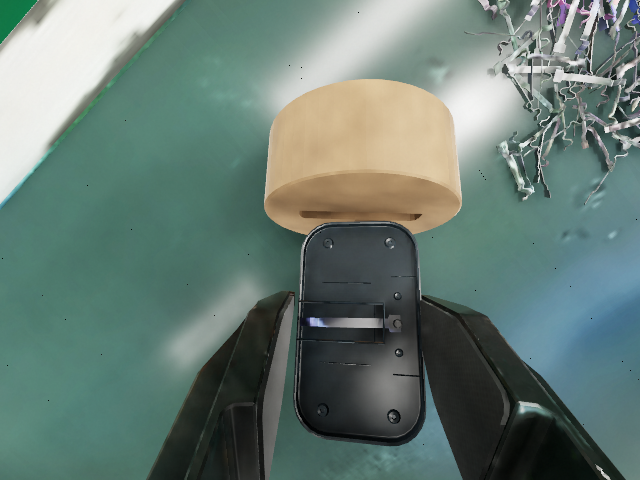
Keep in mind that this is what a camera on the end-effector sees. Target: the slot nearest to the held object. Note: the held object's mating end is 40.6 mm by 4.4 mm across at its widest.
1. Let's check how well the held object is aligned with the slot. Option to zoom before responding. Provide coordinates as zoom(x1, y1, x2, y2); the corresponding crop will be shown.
zoom(190, 130, 540, 480)
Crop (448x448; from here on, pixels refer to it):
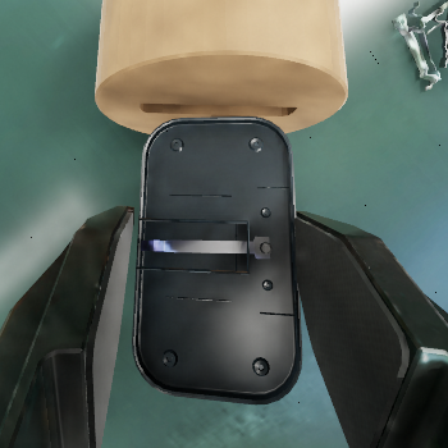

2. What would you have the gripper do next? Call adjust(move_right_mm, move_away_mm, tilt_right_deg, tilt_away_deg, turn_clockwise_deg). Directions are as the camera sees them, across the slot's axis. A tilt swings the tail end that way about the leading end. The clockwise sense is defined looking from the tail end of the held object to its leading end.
adjust(0.3, 1.6, 1, 0, 10)

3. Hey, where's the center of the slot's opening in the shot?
(216,110)

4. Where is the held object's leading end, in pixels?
(215,119)

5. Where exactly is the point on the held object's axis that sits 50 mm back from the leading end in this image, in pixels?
(214,309)

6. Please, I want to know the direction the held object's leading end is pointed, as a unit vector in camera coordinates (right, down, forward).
[0.04, -0.96, 0.26]

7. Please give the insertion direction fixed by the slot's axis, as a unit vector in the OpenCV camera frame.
[0.03, -0.97, 0.26]

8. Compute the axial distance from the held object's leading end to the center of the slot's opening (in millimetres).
3.3 mm

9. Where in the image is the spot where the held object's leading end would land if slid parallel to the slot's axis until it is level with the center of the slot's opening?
(215,108)
